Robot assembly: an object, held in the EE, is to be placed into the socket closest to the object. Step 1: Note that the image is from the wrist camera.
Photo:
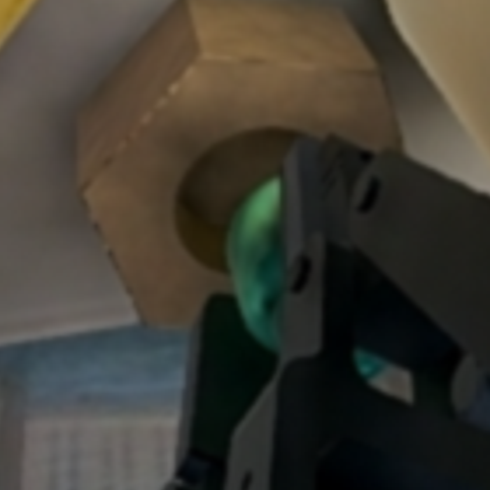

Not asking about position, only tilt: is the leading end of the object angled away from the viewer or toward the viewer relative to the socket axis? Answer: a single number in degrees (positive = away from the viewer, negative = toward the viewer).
-1
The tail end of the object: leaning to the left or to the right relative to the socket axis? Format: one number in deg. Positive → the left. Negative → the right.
0
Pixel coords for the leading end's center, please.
(304,233)
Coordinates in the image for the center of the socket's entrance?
(261,204)
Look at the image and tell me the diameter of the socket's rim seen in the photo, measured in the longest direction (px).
177 px
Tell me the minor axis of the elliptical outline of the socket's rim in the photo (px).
144 px
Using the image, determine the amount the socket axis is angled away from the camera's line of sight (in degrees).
38 degrees
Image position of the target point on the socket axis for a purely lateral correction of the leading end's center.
(271,238)
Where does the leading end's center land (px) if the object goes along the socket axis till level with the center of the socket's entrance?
(292,199)
